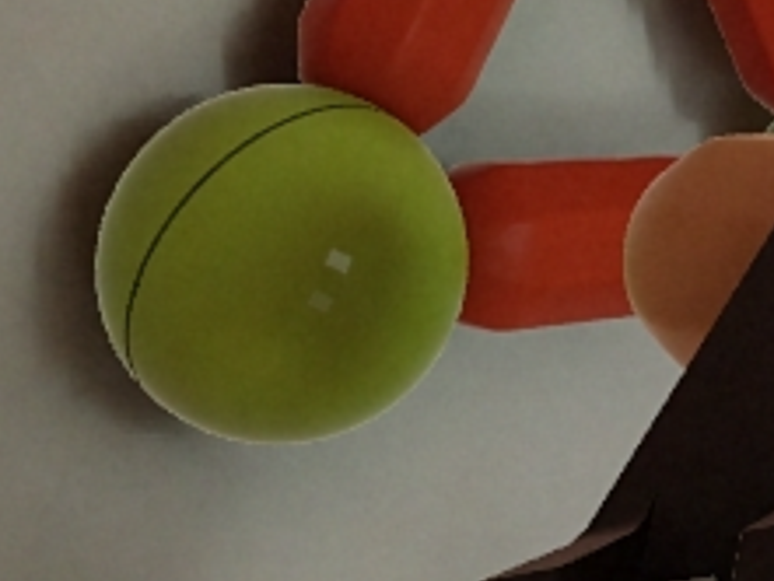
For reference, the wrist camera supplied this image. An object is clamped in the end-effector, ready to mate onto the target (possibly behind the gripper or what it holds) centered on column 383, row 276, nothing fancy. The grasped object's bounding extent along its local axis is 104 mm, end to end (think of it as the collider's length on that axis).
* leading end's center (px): (469, 223)
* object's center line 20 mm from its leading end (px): (627, 244)
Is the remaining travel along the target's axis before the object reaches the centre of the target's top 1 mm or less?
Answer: no
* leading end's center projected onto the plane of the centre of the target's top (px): (364, 212)
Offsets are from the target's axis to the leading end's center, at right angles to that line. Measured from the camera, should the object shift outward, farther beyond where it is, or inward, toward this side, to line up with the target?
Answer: Outward
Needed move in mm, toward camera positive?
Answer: -3.0 mm
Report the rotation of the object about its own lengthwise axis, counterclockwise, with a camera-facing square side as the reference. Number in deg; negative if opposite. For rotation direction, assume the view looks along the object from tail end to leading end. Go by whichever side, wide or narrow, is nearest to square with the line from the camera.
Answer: 9
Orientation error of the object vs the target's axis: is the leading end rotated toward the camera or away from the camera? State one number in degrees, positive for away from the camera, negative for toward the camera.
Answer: -1
